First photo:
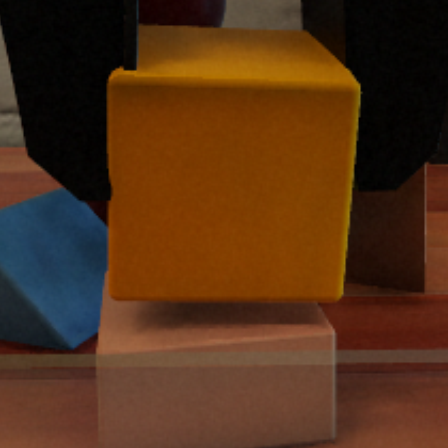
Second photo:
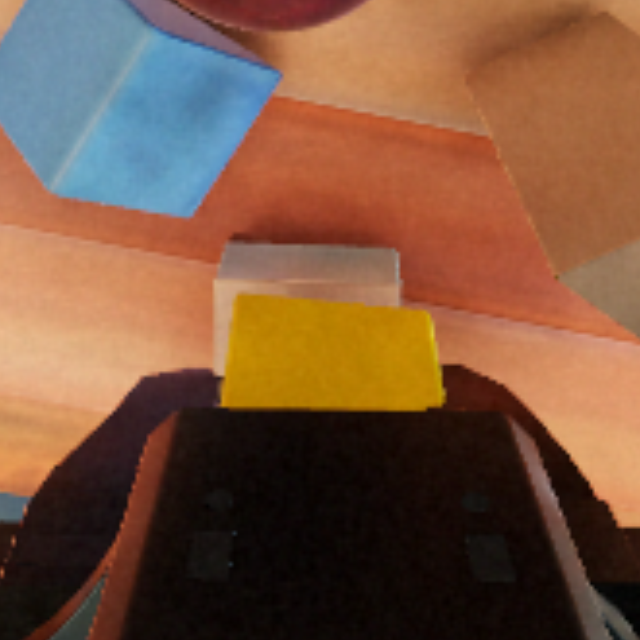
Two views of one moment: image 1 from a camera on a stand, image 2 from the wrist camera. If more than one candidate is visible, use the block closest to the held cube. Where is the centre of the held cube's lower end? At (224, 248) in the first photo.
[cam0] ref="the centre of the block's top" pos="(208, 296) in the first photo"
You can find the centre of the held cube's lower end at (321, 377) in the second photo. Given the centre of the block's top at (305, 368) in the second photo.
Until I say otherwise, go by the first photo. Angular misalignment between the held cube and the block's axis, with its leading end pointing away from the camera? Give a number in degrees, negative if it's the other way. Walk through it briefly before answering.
If it were straight, the held cube would be seen about 73° from end-on
It's seen about 62° from end-on
Its tail end leans 73 - 62 = 11° closer to the camera, so its leading end points farther from the camera
=> +11
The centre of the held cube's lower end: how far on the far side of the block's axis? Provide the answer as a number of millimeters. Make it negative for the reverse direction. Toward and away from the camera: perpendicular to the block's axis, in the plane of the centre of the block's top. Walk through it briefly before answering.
The first photo: leading end at (224, 248), block at (208, 296)
The second photo: leading end at (321, 377), block at (305, 368)
Let g be the gap along the axis, d the offset away from the first photo's camera, and s the offset to the right in the first photo
s ≈ 2.4 mm
In the first photo it looks 6.2 mm out along the axis: 0.94 g + 0.35 d = 6.2
In the second photo it looks 1.1 mm out along the axis: 0.49 g - 0.87 d + 0.05 s = 1.1
Solving: g = 5.8 mm, d = 2.1 mm
=> +2.1
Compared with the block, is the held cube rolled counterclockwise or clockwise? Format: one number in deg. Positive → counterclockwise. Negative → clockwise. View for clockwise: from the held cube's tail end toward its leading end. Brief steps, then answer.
Across its leading end, its midline runs from (120, 247) to (326, 249)
Matched to the block, that would run from (119, 252) to (324, 245)
So it's rolled about 5° clockwise
=> -5
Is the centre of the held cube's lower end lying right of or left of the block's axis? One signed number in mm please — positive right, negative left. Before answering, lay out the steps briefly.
Leading end at (224, 248), block at (208, 296)
Gap along the axis ≈ 5.8 mm
Pushed straight on, it lands at (225, 290)
Its miss has a component of 17.3 px right
Scale that way ≈ 7.33 px/mm
Offset = 17.3 / 7.33 = 2.4 mm
=> +2.4
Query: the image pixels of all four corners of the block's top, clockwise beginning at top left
(104, 269), (290, 256), (338, 330), (94, 351)
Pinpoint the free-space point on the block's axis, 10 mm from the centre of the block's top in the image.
(206, 224)
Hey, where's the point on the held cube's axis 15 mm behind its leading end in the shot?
(229, 146)
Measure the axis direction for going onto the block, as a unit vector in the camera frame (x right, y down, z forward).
[0.01, 1.00, 0.09]
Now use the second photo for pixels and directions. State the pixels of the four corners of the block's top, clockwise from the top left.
(213, 277), (402, 284), (394, 455), (211, 448)
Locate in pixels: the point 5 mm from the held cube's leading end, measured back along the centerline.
(321, 401)
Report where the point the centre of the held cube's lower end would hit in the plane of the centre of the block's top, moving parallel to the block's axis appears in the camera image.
(322, 356)
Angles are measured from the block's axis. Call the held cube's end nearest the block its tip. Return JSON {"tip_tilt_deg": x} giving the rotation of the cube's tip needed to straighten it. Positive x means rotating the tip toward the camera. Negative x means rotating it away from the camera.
{"tip_tilt_deg": -11}
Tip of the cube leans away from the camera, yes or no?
No
